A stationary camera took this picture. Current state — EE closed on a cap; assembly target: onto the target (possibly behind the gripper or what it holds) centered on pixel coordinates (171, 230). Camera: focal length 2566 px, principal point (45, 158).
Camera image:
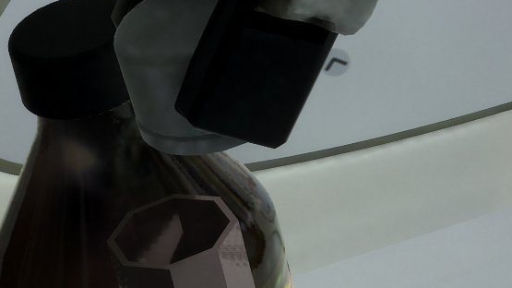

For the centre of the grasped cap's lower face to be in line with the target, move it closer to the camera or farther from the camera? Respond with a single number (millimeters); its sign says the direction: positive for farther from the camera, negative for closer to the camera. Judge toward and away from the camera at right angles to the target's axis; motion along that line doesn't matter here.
1.3
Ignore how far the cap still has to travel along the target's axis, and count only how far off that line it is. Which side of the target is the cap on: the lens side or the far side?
the lens side
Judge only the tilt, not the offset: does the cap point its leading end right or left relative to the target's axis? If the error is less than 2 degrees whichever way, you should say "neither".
Right
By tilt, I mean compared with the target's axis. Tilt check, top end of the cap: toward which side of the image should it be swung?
Right
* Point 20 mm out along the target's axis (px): (148, 144)
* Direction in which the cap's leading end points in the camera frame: [0.30, 0.81, 0.51]
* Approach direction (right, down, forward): [0.24, 0.82, 0.52]
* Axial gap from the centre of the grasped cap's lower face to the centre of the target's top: 24.6 mm
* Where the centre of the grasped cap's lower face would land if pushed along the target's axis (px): (246, 215)
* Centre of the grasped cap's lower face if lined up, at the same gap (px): (143, 123)
